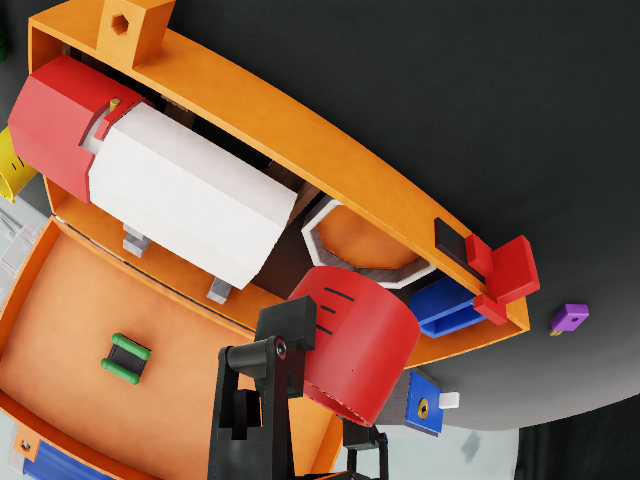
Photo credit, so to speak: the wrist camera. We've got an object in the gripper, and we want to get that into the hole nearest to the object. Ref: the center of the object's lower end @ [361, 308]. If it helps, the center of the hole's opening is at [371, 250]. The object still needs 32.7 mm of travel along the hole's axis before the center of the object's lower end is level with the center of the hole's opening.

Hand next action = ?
Tilt the object's tail end 20° right and 4° closer to the camera, pivoting on its leading end. Then slide it straight in.
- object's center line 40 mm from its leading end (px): [310, 387]
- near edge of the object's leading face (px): [364, 275]
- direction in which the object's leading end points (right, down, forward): [0.53, -0.69, 0.49]
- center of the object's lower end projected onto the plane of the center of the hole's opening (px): [370, 250]
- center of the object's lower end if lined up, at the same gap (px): [362, 308]
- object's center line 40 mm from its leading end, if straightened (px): [344, 398]
